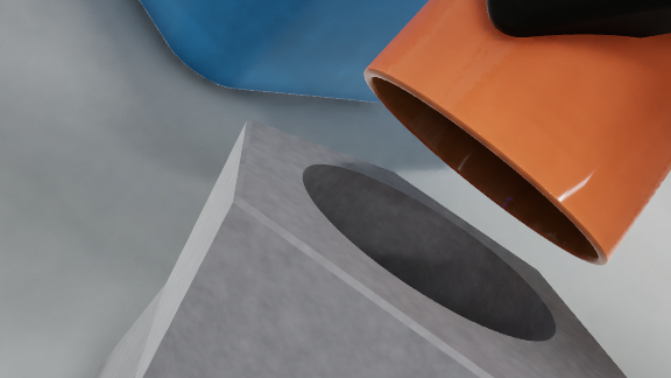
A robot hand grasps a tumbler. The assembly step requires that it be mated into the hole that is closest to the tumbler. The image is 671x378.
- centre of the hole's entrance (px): [433, 244]
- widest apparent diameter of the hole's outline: 299 px
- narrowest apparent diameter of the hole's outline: 77 px
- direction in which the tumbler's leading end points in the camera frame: [-0.62, 0.78, 0.09]
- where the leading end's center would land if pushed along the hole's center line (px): [433, 244]
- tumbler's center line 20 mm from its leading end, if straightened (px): [569, 39]

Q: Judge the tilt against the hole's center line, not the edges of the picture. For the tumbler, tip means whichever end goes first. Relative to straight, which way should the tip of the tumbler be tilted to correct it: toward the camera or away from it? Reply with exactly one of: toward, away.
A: away

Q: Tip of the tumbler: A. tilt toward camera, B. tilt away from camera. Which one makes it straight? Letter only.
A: B

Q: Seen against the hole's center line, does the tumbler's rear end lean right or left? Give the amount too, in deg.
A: right, 5°

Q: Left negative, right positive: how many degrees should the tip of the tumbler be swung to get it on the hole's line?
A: 5°
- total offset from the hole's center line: 0.1 mm
